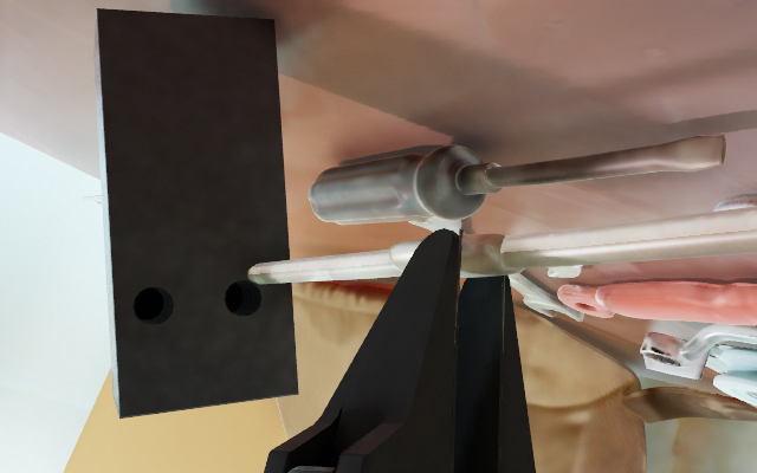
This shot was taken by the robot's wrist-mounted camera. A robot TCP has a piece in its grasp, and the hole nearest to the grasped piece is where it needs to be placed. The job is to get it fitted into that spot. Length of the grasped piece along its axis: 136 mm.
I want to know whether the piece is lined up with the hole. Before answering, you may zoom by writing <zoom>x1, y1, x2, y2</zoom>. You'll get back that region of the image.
<zoom>220, 210, 360, 350</zoom>
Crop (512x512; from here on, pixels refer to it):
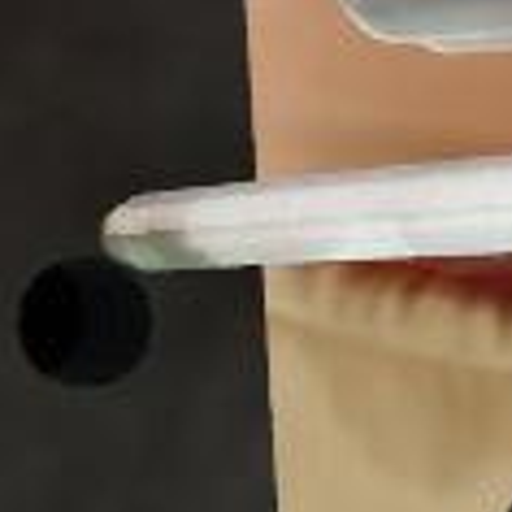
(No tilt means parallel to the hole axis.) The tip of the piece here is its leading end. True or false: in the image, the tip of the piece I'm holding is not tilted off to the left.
False
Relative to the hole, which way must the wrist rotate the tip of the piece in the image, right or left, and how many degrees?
Right, 13 degrees
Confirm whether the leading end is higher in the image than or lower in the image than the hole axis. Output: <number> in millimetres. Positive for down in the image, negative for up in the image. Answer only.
-5.2
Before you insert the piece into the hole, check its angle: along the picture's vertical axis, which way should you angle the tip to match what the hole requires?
Up
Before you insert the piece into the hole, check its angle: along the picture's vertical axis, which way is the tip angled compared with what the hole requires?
Down
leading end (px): (118, 234)
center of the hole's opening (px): (85, 322)
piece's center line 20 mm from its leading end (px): (282, 221)
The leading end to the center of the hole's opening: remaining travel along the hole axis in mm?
Hard to tell when looking along the axis: roughly 0 to 7 mm. A side view would help.
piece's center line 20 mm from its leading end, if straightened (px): (200, 231)
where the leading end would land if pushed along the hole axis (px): (115, 235)
